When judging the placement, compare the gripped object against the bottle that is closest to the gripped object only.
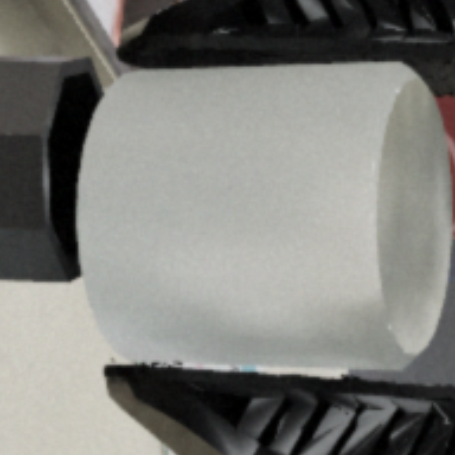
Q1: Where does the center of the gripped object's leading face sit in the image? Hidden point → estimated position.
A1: (142, 217)
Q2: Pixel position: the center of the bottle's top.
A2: (80, 169)
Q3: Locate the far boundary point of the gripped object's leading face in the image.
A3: (199, 216)
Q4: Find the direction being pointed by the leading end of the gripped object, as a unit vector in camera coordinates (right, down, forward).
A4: [-0.93, -0.03, 0.37]
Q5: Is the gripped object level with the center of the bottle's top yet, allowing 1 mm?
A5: no
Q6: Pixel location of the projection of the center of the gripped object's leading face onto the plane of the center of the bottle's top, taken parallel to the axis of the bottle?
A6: (78, 215)
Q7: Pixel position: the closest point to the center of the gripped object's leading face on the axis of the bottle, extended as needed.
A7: (144, 170)
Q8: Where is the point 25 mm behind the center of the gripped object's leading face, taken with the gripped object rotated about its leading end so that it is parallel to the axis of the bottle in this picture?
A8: (410, 224)
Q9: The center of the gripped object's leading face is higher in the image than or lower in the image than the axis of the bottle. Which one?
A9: lower
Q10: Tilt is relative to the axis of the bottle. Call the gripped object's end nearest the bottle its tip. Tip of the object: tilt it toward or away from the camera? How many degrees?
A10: Toward, 8°
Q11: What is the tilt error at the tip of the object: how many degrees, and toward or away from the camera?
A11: 8° away from the camera
